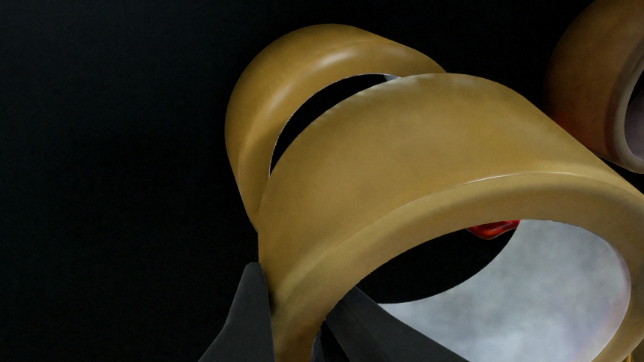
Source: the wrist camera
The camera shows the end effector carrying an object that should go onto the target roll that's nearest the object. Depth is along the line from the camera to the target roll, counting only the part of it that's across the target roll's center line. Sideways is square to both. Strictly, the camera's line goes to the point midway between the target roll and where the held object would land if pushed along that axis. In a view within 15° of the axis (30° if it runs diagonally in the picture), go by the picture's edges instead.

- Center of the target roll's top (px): [363, 171]
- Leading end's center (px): [412, 222]
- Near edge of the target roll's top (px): [280, 81]
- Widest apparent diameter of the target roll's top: 249 px
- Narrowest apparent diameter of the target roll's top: 209 px
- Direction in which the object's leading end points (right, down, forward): [-0.15, -0.60, 0.79]
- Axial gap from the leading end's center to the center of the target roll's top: 41.4 mm
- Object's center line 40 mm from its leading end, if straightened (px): [488, 304]
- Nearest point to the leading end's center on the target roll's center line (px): [412, 223]
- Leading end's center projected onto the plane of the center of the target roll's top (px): [363, 169]
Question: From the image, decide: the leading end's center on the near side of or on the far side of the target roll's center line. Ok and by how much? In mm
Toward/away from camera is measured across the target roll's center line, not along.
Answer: Near side, 0.5 mm
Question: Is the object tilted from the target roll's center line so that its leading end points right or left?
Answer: Right
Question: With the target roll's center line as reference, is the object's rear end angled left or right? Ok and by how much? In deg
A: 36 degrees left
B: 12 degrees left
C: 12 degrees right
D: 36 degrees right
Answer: B
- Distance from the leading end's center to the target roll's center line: 0.5 mm
